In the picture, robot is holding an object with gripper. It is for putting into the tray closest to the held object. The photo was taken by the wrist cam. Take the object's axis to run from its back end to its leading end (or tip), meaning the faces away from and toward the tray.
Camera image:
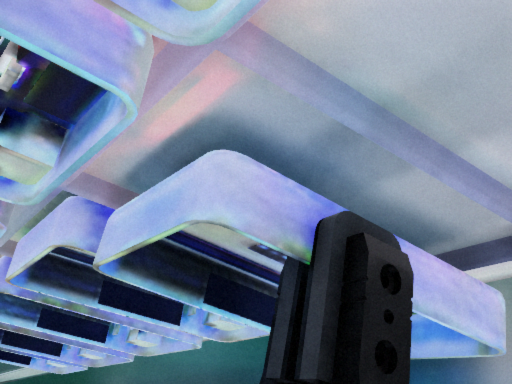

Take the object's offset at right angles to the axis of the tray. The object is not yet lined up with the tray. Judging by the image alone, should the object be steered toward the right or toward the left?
Toward the left
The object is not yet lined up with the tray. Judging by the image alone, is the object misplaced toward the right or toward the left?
Toward the right
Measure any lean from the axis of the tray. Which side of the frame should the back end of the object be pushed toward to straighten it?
Right
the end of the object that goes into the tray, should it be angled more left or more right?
left
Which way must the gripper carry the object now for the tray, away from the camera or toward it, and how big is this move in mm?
Toward the camera, 10 mm.
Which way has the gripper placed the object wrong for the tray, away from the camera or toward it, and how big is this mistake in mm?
Away from the camera, 10 mm.
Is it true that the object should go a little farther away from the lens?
No
